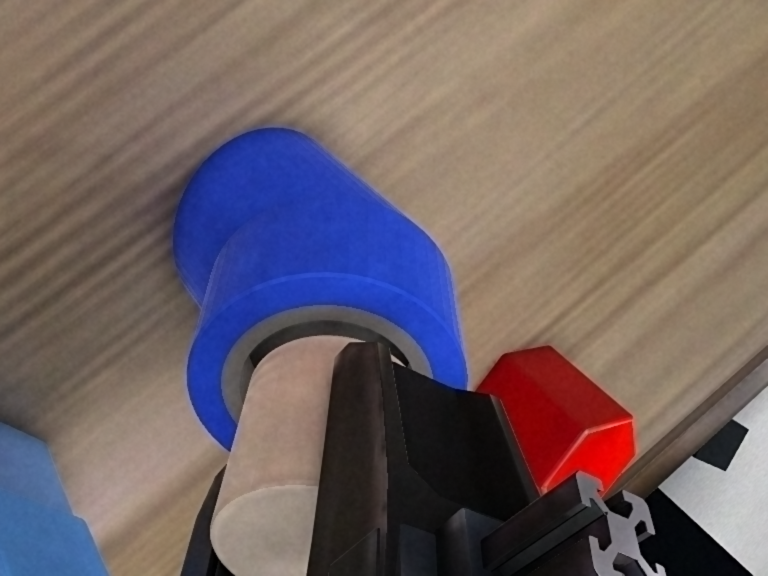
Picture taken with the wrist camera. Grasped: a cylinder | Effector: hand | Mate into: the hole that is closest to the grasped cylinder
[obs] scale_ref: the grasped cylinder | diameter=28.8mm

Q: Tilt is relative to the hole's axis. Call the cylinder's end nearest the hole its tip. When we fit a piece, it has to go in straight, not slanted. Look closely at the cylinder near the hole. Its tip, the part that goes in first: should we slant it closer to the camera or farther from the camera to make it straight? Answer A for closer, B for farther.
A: B

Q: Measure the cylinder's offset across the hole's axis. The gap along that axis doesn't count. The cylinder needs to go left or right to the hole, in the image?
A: Left

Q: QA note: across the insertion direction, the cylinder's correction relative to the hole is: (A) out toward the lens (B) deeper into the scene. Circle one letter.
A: B

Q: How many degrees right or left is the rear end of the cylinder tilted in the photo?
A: 5° left.

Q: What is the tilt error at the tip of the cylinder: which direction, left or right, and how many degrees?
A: Right, 5°

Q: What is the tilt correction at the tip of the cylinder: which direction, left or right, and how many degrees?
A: Left, 5°
